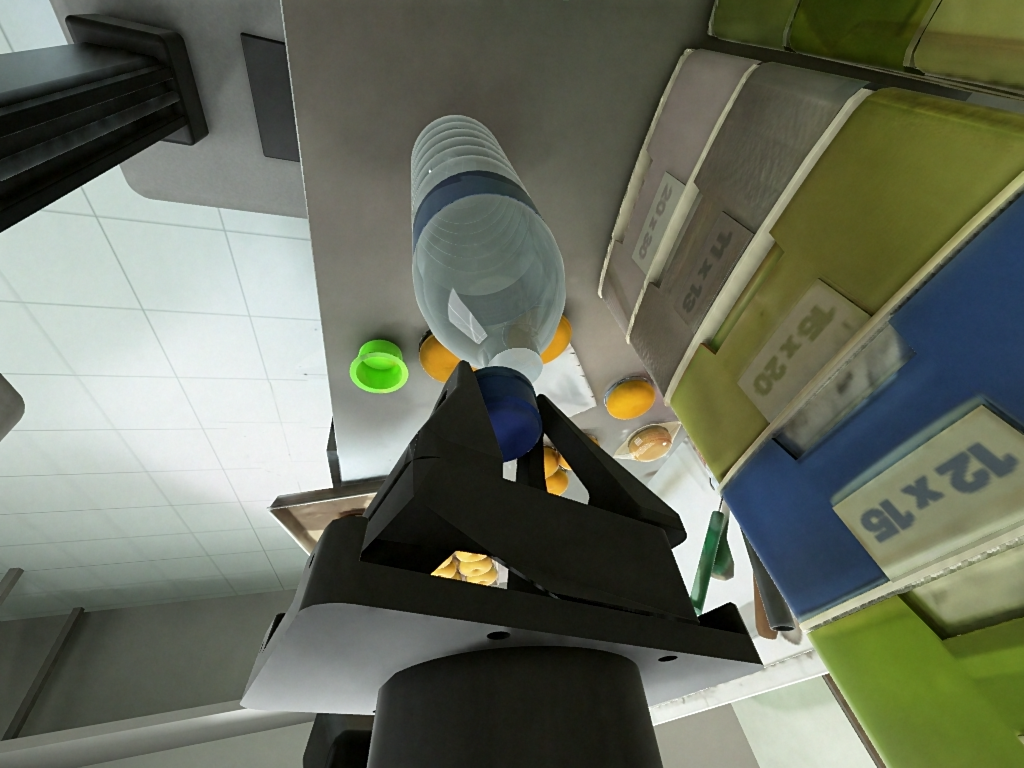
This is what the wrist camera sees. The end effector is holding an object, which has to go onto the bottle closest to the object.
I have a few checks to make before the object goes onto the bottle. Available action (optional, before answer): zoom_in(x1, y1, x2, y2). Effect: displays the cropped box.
zoom_in(410, 340, 600, 530)
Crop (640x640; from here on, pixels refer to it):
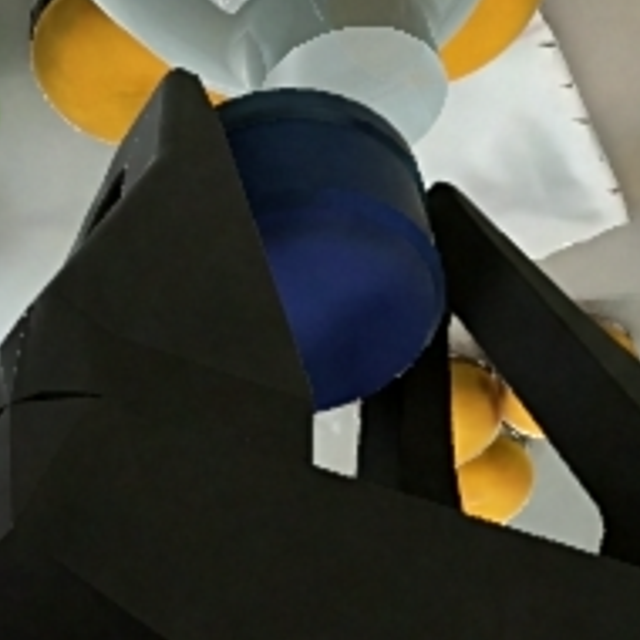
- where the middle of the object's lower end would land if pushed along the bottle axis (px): (263, 118)
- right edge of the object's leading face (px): (421, 176)
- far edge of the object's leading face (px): (310, 314)
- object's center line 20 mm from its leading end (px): (301, 317)
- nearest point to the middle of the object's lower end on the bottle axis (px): (377, 192)
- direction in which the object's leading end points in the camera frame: [-0.14, -0.56, 0.82]
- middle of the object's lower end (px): (282, 210)
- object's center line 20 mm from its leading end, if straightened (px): (308, 339)
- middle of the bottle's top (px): (352, 102)
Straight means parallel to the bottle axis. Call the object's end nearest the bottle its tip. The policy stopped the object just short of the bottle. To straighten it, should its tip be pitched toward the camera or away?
Its tip should be pitched toward the camera.
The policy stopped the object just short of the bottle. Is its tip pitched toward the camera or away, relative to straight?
Its tip is pitched away from the camera.
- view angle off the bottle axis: 44.2°
